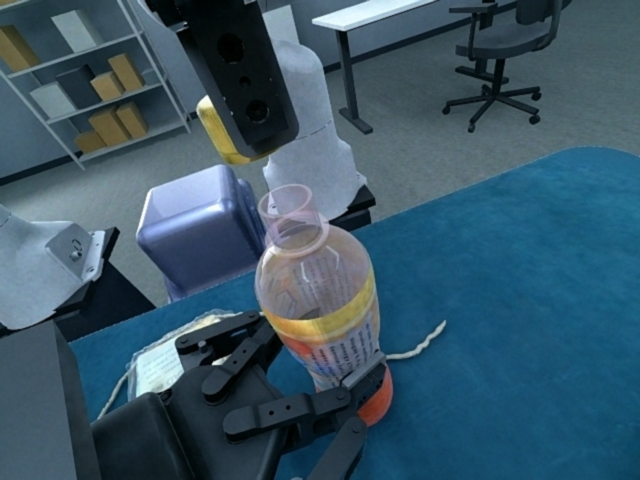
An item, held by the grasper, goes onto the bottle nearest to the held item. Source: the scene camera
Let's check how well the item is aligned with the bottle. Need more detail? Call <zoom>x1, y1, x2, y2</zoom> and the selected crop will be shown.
<zoom>200, 100, 370, 270</zoom>
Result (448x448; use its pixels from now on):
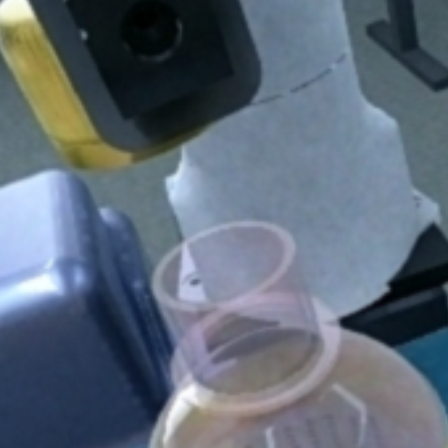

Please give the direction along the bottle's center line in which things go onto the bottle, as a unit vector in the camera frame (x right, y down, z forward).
[0.22, 0.71, 0.66]

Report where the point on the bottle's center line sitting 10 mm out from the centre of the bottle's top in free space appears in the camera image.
(203, 212)

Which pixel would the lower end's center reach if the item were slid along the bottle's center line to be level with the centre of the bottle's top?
(209, 255)

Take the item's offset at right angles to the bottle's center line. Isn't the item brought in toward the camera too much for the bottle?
No

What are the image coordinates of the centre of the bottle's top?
(222, 262)

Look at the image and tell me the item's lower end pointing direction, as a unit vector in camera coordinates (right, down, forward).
[0.29, 0.69, 0.66]

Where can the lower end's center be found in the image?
(153, 111)

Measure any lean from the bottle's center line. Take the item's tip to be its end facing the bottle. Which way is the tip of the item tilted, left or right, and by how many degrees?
Right, 4 degrees

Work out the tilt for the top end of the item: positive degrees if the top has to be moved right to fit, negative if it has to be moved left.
+4°

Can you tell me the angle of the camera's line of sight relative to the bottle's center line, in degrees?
58°
